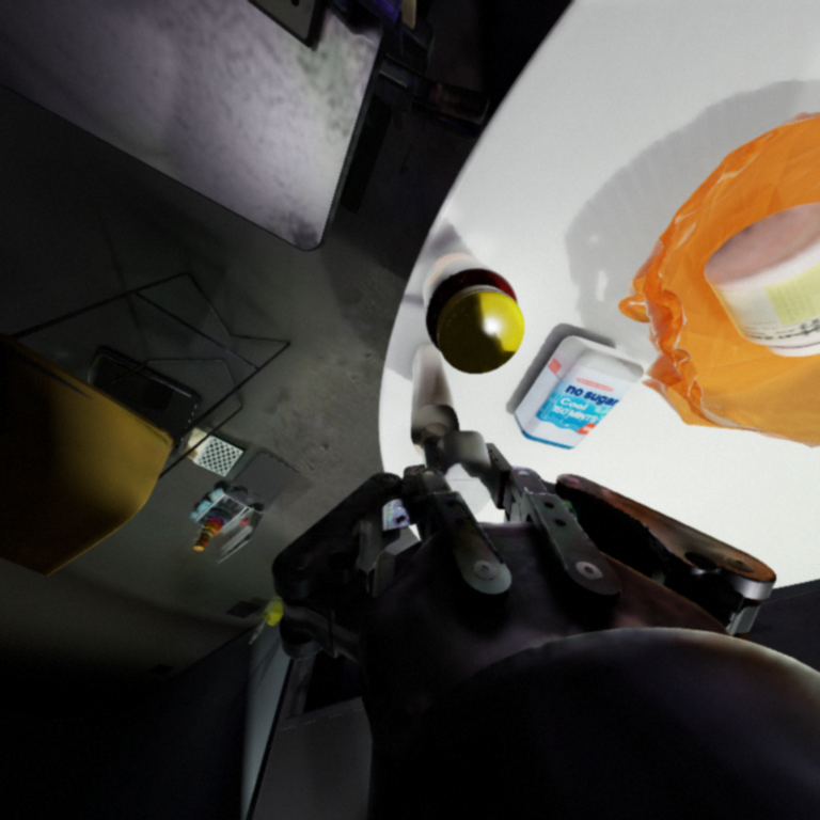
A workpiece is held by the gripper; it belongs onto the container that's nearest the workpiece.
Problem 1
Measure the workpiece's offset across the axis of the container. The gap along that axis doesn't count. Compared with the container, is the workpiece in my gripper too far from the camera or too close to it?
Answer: It's too far from the camera.

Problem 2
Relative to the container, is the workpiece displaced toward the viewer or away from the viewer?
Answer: Away from the viewer

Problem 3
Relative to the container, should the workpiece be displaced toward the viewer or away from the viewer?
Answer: Toward the viewer

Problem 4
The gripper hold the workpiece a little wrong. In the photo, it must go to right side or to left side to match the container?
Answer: Left side
